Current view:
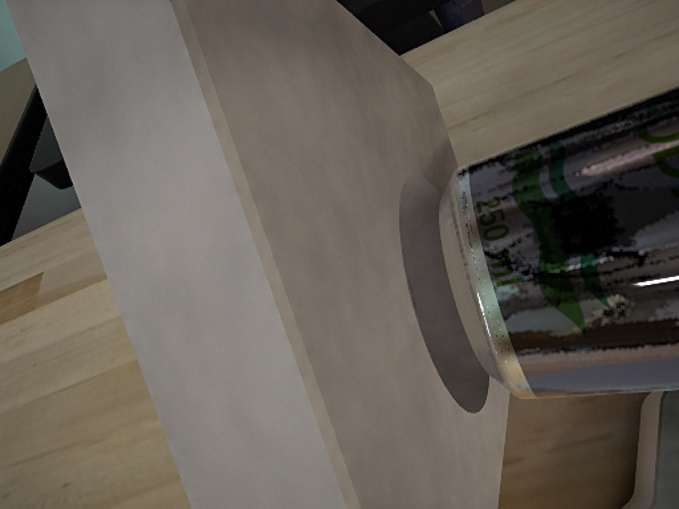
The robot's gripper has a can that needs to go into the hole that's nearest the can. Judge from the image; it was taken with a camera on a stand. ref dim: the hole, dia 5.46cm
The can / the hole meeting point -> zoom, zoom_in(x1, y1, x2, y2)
zoom_in(259, 89, 679, 509)
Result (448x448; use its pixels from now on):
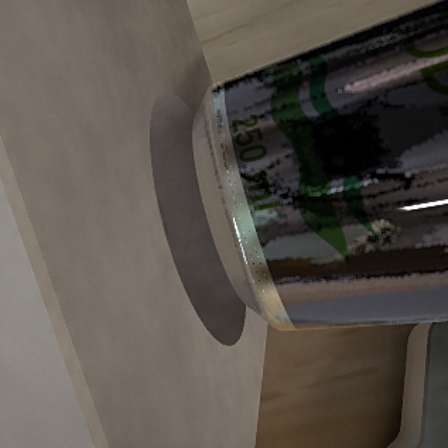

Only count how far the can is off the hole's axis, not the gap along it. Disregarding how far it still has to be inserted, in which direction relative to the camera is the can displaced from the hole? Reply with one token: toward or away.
away

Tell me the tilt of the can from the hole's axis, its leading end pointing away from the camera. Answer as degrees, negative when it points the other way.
-1

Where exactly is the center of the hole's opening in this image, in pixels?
(205, 209)

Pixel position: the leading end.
(227, 205)

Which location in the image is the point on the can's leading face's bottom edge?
(256, 310)

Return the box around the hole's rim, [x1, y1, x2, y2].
[149, 90, 245, 346]

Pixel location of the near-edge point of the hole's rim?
(161, 219)

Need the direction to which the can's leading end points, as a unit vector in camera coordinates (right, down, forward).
[-0.84, 0.26, 0.48]

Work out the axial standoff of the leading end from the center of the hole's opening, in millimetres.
3.7 mm

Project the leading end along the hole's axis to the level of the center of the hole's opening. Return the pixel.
(211, 209)

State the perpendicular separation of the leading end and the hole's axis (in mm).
4.5 mm
